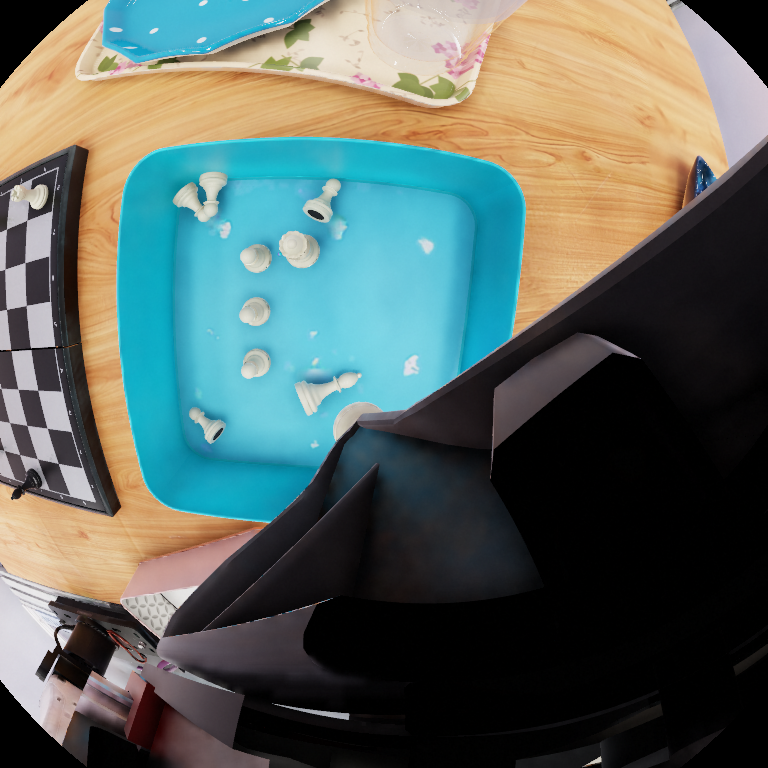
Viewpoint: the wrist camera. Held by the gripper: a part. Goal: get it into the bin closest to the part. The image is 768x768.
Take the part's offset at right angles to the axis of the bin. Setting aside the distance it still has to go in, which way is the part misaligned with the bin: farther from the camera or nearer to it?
Farther
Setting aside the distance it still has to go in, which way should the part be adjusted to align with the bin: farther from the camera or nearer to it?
Nearer
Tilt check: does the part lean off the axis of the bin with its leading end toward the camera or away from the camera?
away
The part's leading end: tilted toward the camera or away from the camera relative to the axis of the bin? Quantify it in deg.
away, 10°
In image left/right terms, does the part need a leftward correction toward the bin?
Yes
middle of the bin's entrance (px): (301, 352)
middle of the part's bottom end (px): (360, 428)
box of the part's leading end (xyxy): [332, 401, 386, 454]
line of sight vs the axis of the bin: 14°
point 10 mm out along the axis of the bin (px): (298, 358)
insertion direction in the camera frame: [-0.11, -0.30, 0.95]
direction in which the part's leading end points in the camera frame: [-0.29, -0.15, 0.95]
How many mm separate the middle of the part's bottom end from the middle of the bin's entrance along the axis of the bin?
Hard to tell from nearly end-on: about 20 to 35 mm. A look from the side would help.
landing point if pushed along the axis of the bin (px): (357, 404)
